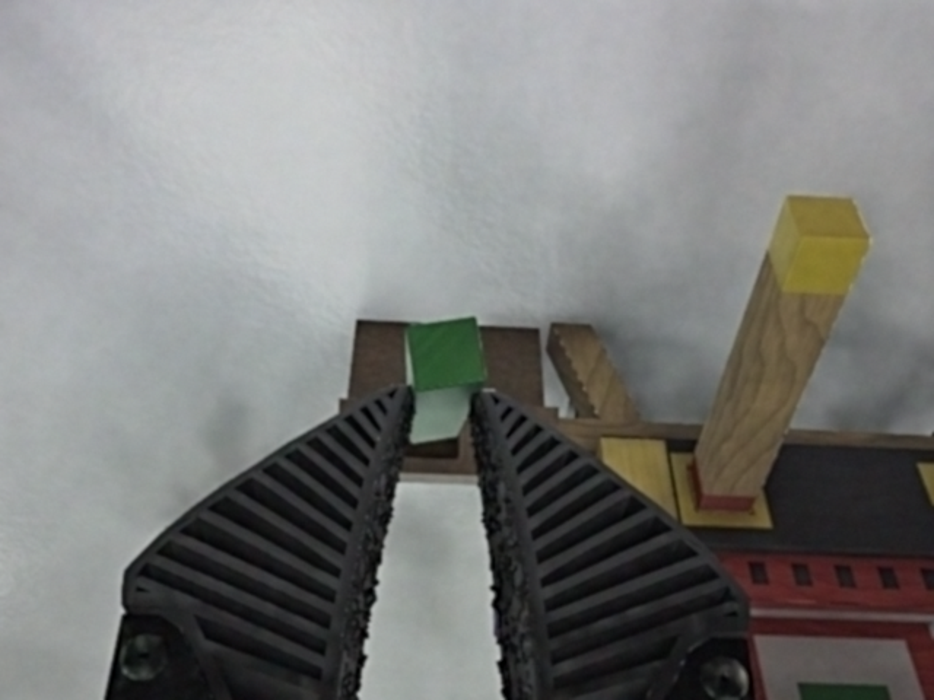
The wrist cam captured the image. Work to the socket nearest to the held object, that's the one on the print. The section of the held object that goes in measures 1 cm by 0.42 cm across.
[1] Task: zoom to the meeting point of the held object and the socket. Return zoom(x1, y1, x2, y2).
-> zoom(360, 370, 510, 520)
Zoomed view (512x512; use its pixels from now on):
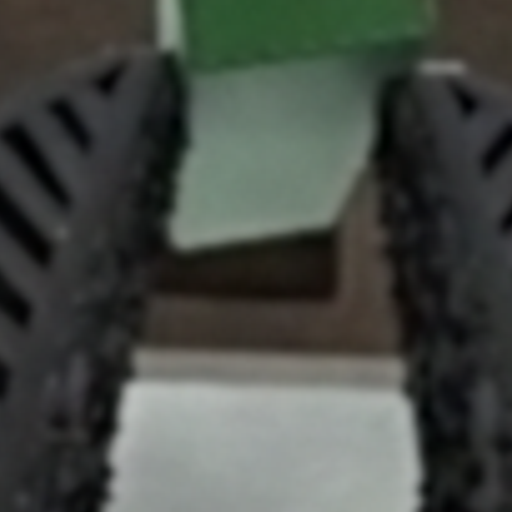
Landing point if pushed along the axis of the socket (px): (240, 275)
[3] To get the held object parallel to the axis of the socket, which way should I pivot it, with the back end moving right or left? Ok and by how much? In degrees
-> Right, 0.1 degrees
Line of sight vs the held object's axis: 8.3 degrees
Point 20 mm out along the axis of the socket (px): (249, 203)
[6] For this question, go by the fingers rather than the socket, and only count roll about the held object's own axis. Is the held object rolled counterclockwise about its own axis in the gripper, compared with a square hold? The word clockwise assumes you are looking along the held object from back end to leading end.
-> Yes
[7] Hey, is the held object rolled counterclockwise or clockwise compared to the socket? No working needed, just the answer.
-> Counterclockwise
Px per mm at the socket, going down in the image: 14.1
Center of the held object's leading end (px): (251, 213)
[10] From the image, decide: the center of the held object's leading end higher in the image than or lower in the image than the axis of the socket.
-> Lower
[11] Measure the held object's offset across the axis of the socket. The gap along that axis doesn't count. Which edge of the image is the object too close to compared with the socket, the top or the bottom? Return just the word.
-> bottom
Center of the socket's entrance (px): (243, 243)
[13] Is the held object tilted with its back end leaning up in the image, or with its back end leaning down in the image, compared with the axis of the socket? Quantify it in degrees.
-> Up, 0.2 degrees
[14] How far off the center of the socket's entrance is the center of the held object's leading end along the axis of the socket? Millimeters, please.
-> Can't tell exactly when looking along the axis: probably 23 to 48 mm. A side view would help.
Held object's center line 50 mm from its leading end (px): (275, 62)
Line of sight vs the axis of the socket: 7.6 degrees
